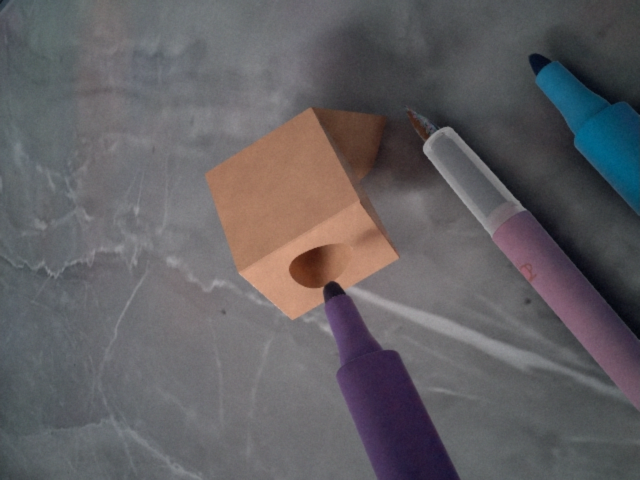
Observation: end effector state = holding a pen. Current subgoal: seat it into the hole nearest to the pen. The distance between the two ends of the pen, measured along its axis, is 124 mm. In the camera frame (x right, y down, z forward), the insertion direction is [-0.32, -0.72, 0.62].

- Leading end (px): (329, 281)
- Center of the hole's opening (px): (321, 265)
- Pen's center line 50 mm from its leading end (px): (410, 463)
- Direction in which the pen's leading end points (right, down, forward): [-0.33, -0.72, 0.62]
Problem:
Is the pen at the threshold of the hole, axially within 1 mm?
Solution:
No
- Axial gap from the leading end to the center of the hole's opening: 9.2 mm
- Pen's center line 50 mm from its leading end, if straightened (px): (409, 464)
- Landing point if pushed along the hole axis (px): (317, 254)
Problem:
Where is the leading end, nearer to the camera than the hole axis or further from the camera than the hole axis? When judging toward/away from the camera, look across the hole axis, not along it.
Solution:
Nearer
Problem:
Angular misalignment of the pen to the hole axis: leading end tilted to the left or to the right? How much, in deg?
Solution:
0°
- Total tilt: 0°
